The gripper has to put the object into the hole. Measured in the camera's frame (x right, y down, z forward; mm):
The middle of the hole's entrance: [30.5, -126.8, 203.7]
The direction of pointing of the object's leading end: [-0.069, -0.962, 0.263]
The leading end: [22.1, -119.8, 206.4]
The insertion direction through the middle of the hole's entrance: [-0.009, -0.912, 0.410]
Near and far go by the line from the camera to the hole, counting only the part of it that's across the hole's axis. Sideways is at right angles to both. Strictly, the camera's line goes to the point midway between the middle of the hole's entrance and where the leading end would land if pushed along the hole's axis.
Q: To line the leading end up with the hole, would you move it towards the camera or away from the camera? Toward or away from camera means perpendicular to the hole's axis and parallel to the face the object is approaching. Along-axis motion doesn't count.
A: towards

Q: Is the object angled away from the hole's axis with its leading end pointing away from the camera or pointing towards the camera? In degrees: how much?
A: towards, 9 deg

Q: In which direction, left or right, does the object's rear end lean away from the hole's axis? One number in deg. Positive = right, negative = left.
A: 2

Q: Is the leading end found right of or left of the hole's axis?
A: left
